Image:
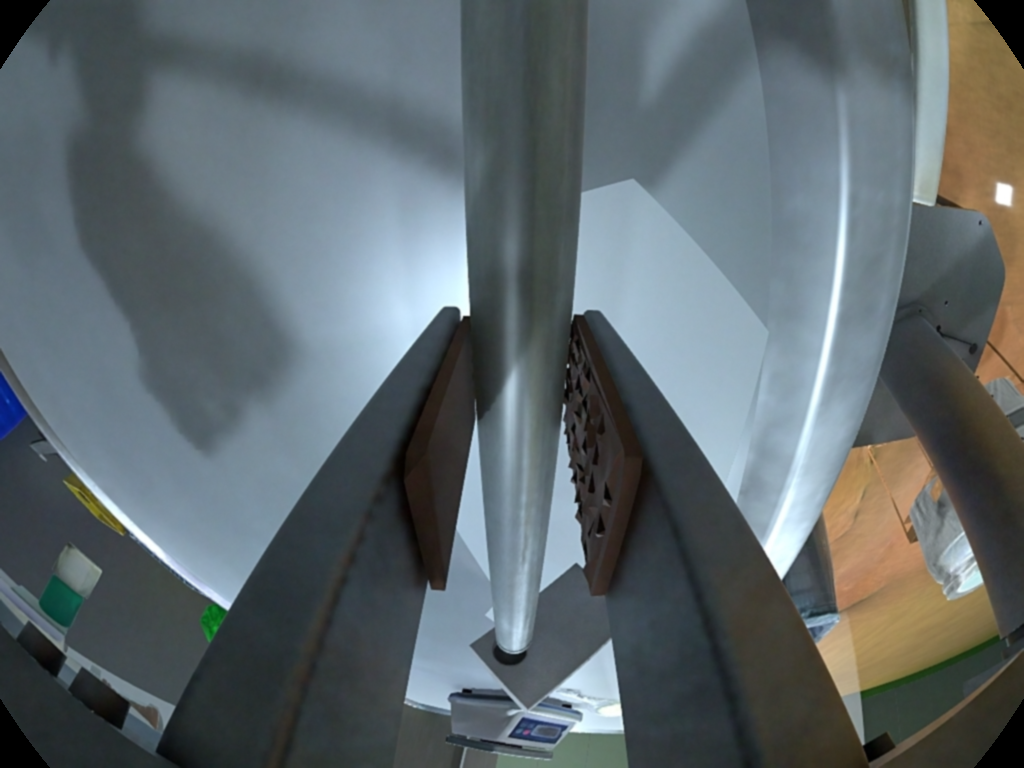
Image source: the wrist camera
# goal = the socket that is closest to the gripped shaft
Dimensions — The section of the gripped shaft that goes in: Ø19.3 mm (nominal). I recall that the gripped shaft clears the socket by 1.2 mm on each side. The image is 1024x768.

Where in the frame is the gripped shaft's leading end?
(513, 637)

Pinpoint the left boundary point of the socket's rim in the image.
(491, 649)

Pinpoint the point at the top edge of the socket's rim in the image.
(509, 633)

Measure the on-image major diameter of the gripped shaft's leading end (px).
36

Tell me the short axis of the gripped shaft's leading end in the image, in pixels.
32

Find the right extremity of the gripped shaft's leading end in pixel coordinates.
(531, 637)

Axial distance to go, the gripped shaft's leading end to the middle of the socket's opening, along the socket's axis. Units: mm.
Can't tell exactly when looking along the axis: about 14 to 42 mm. A look from the side would settle it.

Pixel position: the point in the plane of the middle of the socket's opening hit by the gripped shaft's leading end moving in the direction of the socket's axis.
(513, 652)

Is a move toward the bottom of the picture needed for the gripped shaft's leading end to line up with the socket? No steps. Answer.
No

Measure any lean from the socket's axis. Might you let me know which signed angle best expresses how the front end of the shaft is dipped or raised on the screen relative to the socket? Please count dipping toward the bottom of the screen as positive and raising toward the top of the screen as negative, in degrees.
+1.5°

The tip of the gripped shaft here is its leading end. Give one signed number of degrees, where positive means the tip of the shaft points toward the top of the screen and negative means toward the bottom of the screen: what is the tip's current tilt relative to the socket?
-1.5

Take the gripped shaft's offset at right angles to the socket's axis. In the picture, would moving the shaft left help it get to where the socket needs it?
Yes

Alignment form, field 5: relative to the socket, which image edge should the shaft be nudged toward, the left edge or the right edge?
Left edge
